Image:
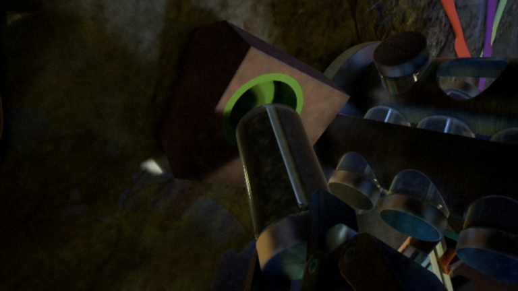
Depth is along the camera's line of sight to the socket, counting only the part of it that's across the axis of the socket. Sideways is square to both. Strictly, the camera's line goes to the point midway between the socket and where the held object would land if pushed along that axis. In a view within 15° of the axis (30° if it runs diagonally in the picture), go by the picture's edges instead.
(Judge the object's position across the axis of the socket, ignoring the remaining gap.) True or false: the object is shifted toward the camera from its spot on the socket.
False
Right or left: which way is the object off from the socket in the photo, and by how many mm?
Left, 3 mm
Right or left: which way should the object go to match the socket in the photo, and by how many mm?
Right, 3 mm
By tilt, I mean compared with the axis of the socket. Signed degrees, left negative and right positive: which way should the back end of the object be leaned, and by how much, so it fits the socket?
+15°
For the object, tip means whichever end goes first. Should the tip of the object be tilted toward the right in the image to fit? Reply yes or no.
no
